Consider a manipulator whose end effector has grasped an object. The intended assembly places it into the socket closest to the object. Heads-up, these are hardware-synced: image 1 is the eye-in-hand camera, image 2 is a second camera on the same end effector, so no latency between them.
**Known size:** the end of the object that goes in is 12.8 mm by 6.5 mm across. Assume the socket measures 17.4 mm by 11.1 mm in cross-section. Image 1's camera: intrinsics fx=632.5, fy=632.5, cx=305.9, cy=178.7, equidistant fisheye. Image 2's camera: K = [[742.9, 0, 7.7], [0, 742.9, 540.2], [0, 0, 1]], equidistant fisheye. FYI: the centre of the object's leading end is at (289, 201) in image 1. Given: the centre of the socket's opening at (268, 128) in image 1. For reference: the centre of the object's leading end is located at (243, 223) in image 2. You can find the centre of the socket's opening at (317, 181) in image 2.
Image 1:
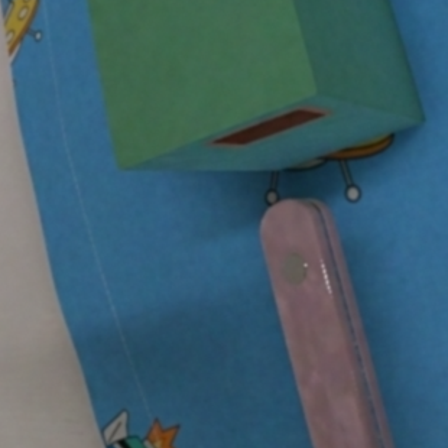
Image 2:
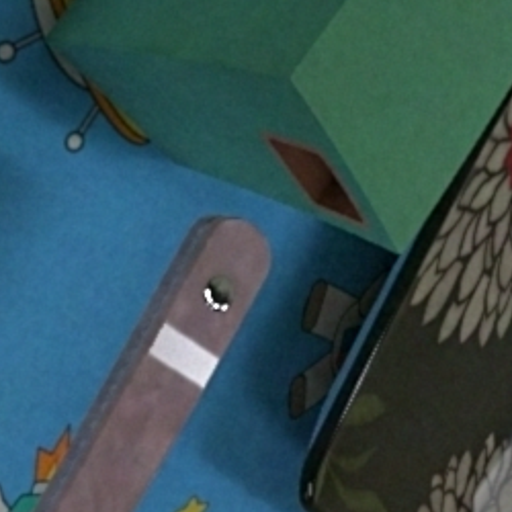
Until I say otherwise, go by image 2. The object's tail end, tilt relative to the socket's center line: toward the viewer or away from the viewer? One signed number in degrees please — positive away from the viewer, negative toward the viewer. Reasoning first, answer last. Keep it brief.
If it were straight, the object would be seen about 76° from end-on
It's seen about 74° from end-on
Its tail end leans 76 - 74 = 2° toward the viewer, so its leading end points away from the viewer
So: -2

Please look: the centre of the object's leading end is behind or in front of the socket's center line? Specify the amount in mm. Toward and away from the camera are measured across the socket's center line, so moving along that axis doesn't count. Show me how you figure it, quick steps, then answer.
Image 2: leading end at (243, 223), socket at (317, 181)
Image 1: leading end at (289, 201), socket at (268, 128)
Let g be the gap along the axis, d the offset away from image 2's camera, and s the offset to the right in image 2
s ≈ -5.3 mm
In image 2 it looks 12.1 mm out along the axis: 0.94 g + 0.34 d + 0.01 s = 12.1
In image 1 it looks 0.4 mm across the axis (right is positive): 0.97 d + 0.25 s = 0.4
Solving: g = 12.3 mm, d = 1.8 mm
So: 1.8 mm behind

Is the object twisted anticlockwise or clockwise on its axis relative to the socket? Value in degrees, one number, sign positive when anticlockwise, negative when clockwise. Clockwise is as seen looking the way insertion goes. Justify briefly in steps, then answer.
Across its leading end, its midline runs from (223, 207) to (262, 239)
Matched to the socket, that would run from (228, 208) to (258, 238)
So it's rolled about 13° anticlockwise
So: 13

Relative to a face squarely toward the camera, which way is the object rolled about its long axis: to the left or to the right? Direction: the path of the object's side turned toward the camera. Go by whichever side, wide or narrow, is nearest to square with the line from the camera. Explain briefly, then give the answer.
Across its leading end, its midline runs from (223, 207) to (262, 239)
Square to the camera, that would run from (217, 209) to (269, 238)
So it's rolled about 34° to the right
So: right

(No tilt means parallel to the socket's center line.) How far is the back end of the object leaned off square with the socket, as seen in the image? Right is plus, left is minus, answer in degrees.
7°

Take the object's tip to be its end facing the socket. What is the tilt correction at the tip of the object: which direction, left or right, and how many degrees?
Right, 7°

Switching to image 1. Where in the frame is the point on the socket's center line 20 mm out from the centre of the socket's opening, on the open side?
(298, 244)

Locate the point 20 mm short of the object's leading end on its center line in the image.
(318, 312)

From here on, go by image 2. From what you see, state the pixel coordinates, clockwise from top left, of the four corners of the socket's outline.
(265, 137), (321, 154), (365, 224), (314, 203)

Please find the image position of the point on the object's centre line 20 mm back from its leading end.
(182, 335)

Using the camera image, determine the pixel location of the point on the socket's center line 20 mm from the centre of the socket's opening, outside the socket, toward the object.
(245, 282)

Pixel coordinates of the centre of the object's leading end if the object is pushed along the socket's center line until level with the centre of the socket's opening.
(287, 163)

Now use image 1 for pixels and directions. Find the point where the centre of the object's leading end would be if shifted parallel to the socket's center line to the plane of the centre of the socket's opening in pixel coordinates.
(272, 133)

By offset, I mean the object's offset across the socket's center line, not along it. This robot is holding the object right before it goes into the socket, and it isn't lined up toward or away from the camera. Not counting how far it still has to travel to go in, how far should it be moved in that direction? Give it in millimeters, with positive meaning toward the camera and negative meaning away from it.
+5.5 mm
